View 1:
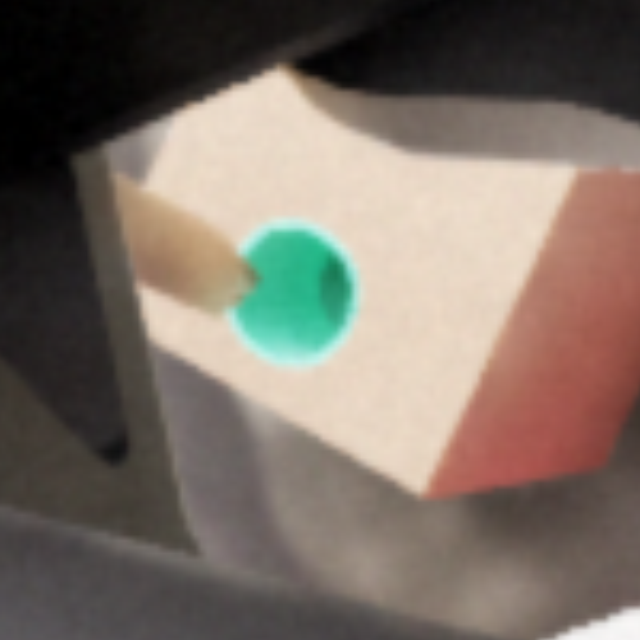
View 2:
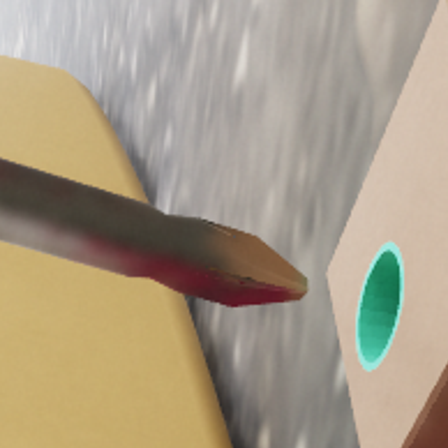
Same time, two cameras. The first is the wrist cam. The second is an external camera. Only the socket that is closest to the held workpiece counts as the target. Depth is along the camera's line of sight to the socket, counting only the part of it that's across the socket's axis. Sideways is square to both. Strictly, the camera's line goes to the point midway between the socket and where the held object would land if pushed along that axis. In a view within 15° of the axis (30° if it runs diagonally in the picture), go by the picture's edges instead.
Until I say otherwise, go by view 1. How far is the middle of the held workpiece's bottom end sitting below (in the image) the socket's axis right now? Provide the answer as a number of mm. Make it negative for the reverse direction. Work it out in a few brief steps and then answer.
Leading end at (244, 289), socket at (292, 293)
Gap along the axis ≈ 7.0 mm
Pushed straight in, it lands at (281, 286)
Its miss has a component of 7.3 px toward the top of the picture
Scale that way ≈ 13.16 px/mm
Offset = 7.3 / 13.16 = 0.6 mm
Answer: -0.6
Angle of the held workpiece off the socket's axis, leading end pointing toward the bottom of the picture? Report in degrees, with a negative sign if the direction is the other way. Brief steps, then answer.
Leading end at (244, 289)
20 mm back along its center line: (168, 250)
If it were straight, that would be at (131, 295)
The difference has a component of 43.3 px toward the top of the picture
At about 14.17 px/mm, that's 43.3 / 14.17 = 3.1 mm
Its back end leans asin(3.1 / 20) = 9° that way, so its leading end points toward the bottom of the picture
Answer: 9
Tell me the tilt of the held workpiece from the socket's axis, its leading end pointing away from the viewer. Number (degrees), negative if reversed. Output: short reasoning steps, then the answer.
Leading end at (244, 289)
20 mm back along its center line: (168, 250)
If it were straight, that would be at (131, 295)
The difference has a component of 37.2 px toward the viewer
At about 12.83 px/mm, that's 37.2 / 12.83 = 2.9 mm
Its back end leans asin(2.9 / 20) = 8° that way, so its leading end points away from the viewer
Answer: 8
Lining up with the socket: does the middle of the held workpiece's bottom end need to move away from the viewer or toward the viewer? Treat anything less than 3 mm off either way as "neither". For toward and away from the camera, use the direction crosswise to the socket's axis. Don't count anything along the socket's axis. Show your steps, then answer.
View 1: leading end at (244, 289), socket at (292, 293)
View 2: leading end at (308, 290), socket at (378, 307)
Let g be the gap along the axis, d the offset away from view 1's camera, and s the offset downward in view 1
s ≈ -0.6 mm
In view 1 it looks 3.5 mm out along the axis: 0.39 g + 0.92 d = 3.5
In view 2 it looks 6.8 mm out along the axis: 0.93 g + 0.36 d + 0.05 s = 6.8
Solving: g = 7.0 mm, d = 0.8 mm
Answer: neither
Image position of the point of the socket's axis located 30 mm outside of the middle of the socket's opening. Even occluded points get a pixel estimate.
(124, 304)
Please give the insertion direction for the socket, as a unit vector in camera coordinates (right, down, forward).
[0.45, 0.05, 0.89]
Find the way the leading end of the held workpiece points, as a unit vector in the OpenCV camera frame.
[0.32, 0.21, 0.92]
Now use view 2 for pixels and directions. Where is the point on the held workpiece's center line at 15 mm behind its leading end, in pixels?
(167, 249)
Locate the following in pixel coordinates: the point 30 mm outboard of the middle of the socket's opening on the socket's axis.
(69, 269)
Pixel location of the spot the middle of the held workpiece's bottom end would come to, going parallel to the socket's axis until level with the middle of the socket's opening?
(377, 299)
